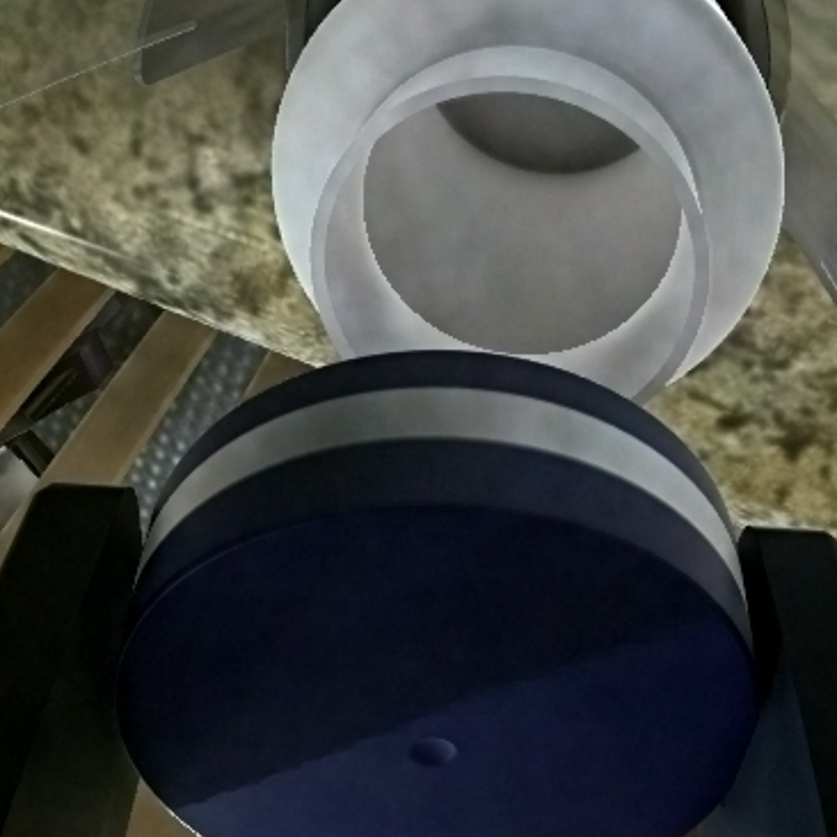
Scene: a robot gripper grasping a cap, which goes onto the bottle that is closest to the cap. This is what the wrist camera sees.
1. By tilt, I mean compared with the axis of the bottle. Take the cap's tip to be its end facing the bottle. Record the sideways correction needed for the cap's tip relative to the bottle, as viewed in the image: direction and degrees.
Right, 7°
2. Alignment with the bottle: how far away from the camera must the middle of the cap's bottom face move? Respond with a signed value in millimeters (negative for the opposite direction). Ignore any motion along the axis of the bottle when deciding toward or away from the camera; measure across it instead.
-14.8
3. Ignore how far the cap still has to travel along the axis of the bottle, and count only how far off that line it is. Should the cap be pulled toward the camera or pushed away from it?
pulled
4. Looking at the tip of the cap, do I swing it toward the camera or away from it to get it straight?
Away
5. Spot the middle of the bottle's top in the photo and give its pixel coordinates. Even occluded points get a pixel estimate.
(507, 275)
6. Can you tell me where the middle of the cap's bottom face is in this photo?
(440, 596)
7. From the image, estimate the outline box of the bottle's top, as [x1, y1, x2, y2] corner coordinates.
[309, 74, 708, 450]
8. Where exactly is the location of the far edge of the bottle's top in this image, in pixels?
(470, 445)
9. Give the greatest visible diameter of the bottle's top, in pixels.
400 px
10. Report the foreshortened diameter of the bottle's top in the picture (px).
368 px
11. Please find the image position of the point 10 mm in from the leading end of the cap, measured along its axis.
(435, 709)
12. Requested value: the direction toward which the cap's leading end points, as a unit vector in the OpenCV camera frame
[0.09, -0.50, 0.86]
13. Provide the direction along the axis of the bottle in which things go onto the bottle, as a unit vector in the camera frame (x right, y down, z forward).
[0.21, -0.42, 0.88]
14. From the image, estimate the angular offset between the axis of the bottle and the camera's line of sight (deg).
23 deg
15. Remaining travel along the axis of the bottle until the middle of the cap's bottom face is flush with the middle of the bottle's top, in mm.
21.5 mm
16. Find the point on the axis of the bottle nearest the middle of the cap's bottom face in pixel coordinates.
(477, 412)
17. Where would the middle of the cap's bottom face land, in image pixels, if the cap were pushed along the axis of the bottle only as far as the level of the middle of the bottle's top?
(477, 435)
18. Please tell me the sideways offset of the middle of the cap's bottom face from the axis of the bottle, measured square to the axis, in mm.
14.8 mm
